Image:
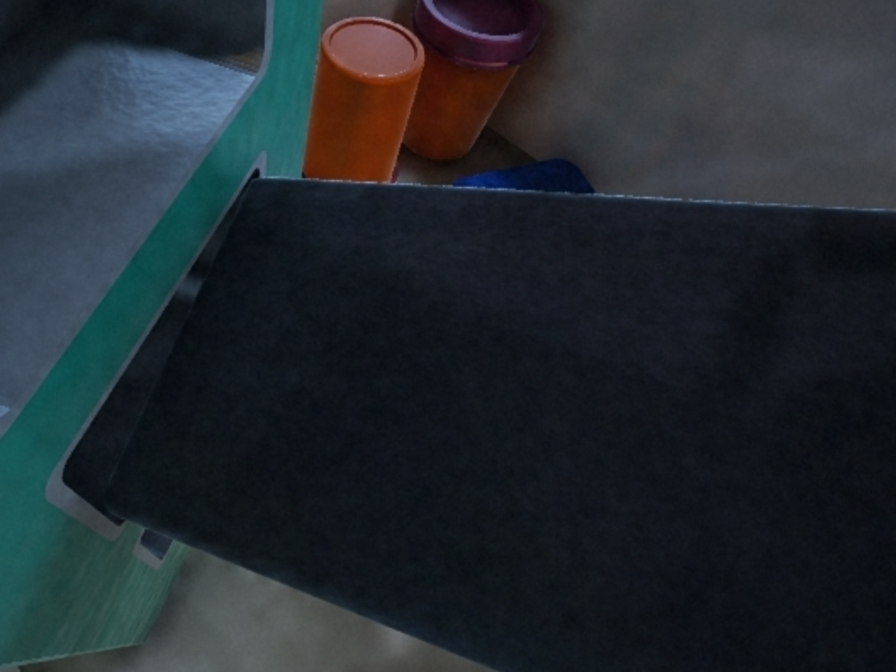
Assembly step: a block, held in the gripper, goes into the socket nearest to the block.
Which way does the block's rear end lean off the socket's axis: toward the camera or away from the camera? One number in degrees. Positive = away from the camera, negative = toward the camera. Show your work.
If it were straight, the block would be seen about 76° from end-on
It's seen about 60° from end-on
Its rear end leans 76 - 60 = 16° toward the camera, so its leading end points away from the camera
=> -16
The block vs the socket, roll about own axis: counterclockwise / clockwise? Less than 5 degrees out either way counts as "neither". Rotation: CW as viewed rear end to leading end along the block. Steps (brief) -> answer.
Across its leading end, its midline runs from (152, 523) to (275, 235)
Matched to the socket, that would run from (139, 517) to (280, 250)
So it's rolled about 8° counterclockwise
=> Counterclockwise
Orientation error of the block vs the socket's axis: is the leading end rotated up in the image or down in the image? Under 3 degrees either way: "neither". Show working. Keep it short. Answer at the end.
Leading end at (219, 365)
50 mm back along its center line: (598, 454)
If it were straight, that would be at (545, 500)
The difference has a component of 57.0 px up in the image
At about 7.95 px/mm, that's 57.0 / 7.95 = 7.2 mm
Its rear end leans asin(7.2 / 50) = 8° that way, so its leading end points down in the image
=> Down
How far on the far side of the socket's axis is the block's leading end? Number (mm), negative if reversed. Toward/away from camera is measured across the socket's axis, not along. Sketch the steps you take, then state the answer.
Leading end at (219, 365), socket at (188, 351)
Gap along the axis ≈ 5.2 mm
Pushed straight in, it lands at (188, 352)
Its miss has a component of 0.7 px away from the camera
Scale that way ≈ 2.01 px/mm
Offset = 0.7 / 2.01 = 0.3 mm
=> +0.3
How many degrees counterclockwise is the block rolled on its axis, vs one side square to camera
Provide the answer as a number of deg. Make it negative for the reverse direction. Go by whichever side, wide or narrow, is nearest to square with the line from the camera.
-19
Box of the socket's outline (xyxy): [55, 160, 260, 529]
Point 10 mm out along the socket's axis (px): (248, 376)
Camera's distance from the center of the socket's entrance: 7.8 cm
